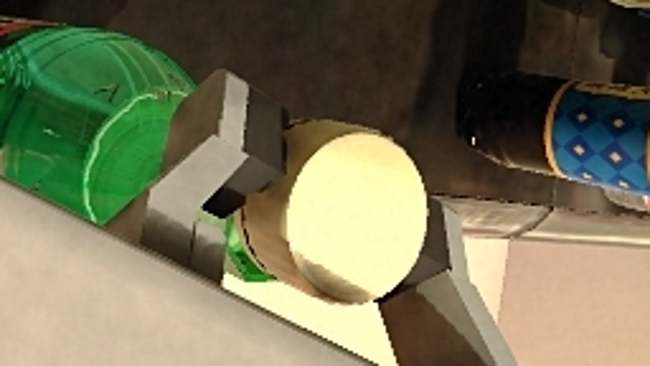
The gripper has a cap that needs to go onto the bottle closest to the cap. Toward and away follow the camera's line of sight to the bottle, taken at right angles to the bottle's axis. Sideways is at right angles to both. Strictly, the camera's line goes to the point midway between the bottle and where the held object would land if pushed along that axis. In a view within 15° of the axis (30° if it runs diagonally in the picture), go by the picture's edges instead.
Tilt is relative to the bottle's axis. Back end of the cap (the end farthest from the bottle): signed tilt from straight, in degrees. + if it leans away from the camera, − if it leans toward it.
-13°

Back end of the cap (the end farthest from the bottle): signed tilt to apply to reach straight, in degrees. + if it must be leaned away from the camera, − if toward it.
13°

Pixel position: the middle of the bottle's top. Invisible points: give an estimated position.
(275, 219)

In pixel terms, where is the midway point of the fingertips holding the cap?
(319, 151)

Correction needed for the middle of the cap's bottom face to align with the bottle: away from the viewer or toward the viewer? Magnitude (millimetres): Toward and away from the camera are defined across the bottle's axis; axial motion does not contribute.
toward, 0.4 mm

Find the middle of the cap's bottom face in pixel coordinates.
(306, 199)

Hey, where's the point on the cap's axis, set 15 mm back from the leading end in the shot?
(348, 212)

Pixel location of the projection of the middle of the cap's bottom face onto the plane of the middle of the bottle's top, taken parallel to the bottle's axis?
(285, 192)

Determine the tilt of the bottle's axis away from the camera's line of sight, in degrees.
42 degrees
